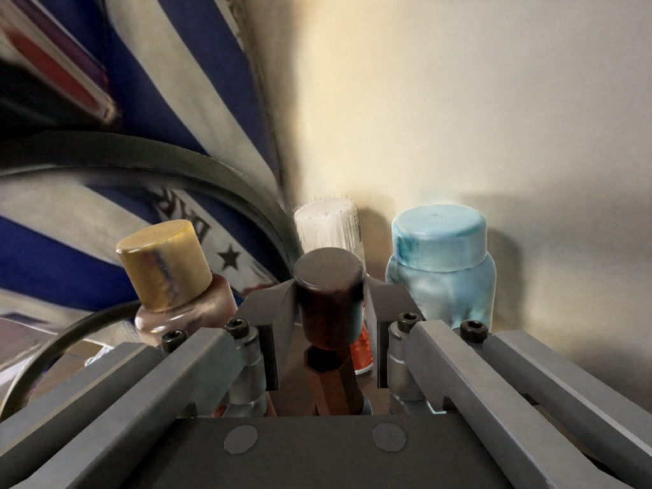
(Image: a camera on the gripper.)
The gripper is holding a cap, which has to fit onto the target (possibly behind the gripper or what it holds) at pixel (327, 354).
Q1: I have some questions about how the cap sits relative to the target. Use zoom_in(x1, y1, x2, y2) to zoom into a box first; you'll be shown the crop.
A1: zoom_in(220, 220, 430, 430)
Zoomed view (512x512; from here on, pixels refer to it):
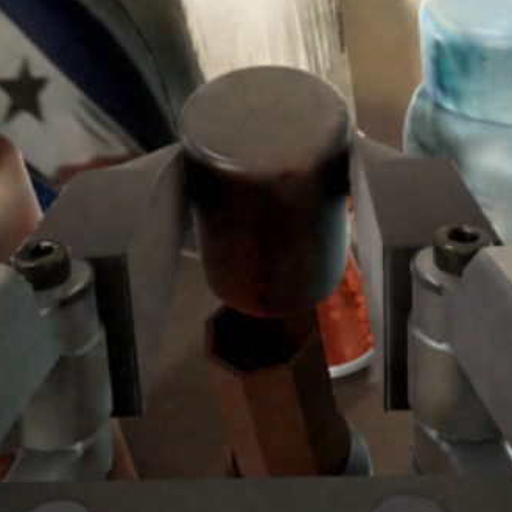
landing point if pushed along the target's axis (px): (282, 293)
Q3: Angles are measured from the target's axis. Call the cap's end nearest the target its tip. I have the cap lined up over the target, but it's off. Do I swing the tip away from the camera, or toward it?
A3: Toward the camera.
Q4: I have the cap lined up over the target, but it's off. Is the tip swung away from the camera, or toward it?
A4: Away from the camera.
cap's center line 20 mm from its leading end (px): (267, 182)
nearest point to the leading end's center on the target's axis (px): (251, 287)
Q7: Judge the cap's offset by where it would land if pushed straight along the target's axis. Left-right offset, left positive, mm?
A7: -5.7 mm
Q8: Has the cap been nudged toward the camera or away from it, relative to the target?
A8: Away from it
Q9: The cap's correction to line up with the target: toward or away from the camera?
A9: Toward
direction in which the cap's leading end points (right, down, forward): [0.07, 0.82, 0.56]
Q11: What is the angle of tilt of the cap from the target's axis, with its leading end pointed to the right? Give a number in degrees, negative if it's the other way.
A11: -5
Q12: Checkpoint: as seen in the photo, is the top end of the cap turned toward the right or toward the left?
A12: right
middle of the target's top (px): (261, 327)
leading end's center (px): (273, 255)
